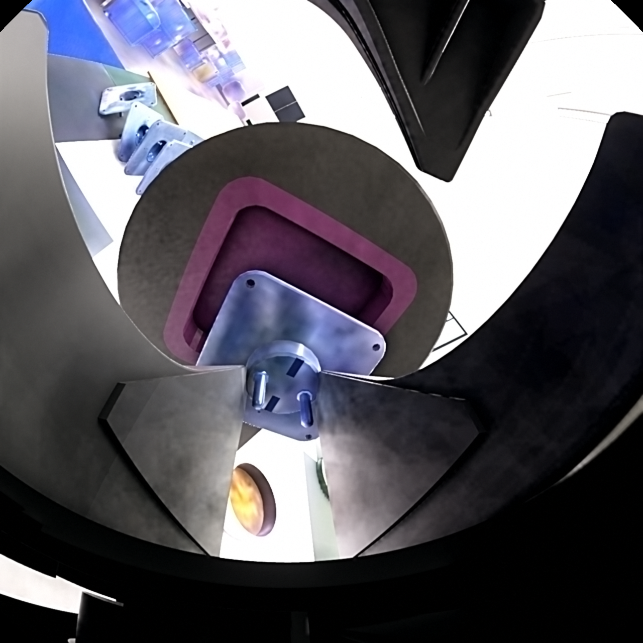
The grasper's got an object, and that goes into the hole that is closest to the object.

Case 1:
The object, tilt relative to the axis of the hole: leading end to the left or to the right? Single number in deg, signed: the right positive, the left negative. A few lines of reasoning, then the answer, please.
Leading end at [282, 369]
20 mm back along its center line: [283, 400]
If it were straight, that would be at [282, 405]
The difference has a component of 0.8 px to the right
At about 2.83 px/mm, that's 0.8 / 2.83 = 0.3 mm
Its back end leans asin(0.3 / 20) = 1° that way, so its leading end points to the left
Final answer: -1
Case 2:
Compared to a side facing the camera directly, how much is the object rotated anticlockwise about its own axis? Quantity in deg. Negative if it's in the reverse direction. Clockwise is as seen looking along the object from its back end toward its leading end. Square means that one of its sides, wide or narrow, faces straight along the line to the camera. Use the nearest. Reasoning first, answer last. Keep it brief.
Across its leading end, its midline runs from [208, 335] to [348, 396]
Square to the camera, that would run from [204, 367] to [361, 368]
So it's rolled about 27° clockwise
Final answer: -27
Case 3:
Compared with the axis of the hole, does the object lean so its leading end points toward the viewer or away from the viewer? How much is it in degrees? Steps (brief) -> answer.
If it were straight, the object would be seen about 41° from end-on
It's seen about 33° from end-on
Its back end leans 41 - 33 = 8° toward the viewer, so its leading end points away from the viewer
Final answer: away, 8 degrees
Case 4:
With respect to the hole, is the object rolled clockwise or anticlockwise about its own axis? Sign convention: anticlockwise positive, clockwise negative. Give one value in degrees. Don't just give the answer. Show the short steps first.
Across its leading end, its midline runs from [208, 335] to [348, 396]
Matched to the hole, that would run from [209, 335] to [348, 396]
So it's rolled about 0°
Final answer: 0
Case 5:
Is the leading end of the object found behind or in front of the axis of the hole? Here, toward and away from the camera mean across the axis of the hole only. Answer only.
behind
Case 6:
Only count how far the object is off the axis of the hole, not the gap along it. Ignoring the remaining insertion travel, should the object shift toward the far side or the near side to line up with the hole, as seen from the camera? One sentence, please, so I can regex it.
It should shift toward the near side.
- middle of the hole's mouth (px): [283, 316]
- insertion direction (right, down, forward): [-0.09, -0.52, 0.85]
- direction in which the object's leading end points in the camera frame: [-0.11, -0.41, 0.91]
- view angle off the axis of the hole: 31 degrees
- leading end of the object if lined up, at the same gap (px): [282, 326]
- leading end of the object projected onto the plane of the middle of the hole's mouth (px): [283, 357]
